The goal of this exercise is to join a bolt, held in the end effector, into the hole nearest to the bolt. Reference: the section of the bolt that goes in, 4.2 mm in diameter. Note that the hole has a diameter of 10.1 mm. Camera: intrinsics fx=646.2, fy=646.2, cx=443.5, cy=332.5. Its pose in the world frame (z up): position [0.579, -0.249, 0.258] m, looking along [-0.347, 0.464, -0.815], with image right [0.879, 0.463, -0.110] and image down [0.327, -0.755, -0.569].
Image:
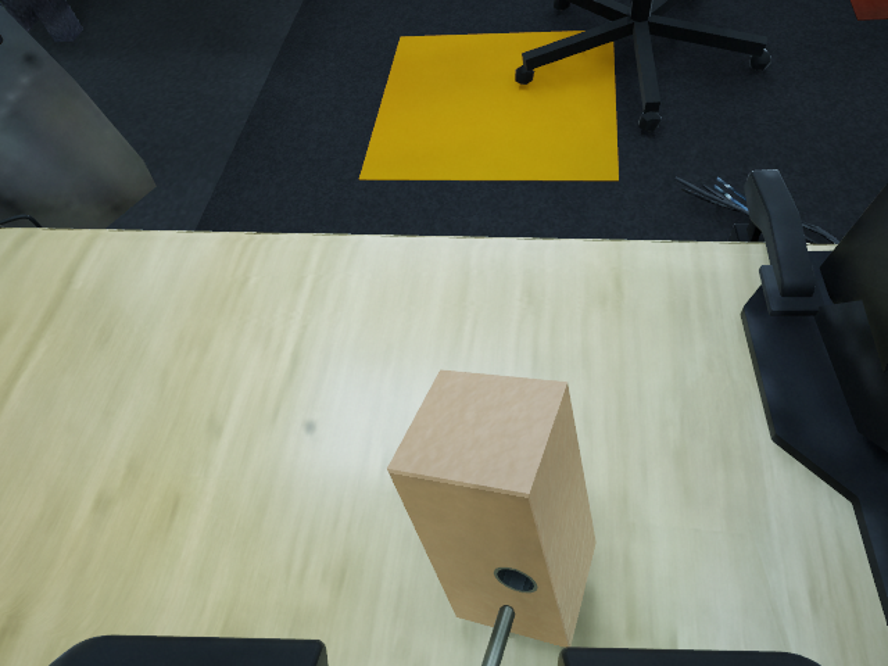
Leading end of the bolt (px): [508, 608]
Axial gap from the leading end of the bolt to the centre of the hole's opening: 8.1 mm
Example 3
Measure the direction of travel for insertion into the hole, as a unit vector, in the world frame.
[-0.12, 0.97, -0.21]
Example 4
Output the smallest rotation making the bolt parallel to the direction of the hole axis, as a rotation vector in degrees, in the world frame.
[4, 0, -1]
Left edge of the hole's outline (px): [497, 572]
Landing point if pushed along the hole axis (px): [517, 579]
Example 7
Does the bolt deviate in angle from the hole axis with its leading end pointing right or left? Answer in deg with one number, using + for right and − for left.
-1
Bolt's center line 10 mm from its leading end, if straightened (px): [496, 646]
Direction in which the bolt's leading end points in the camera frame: [0.35, -0.60, 0.72]
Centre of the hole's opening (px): [515, 580]
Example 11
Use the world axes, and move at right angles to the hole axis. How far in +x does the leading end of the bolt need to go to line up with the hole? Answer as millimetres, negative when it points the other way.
-0.5
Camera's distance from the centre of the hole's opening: 18.5 cm
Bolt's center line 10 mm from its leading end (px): [496, 645]
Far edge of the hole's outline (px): [512, 588]
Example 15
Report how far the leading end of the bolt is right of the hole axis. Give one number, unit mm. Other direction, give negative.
0.5
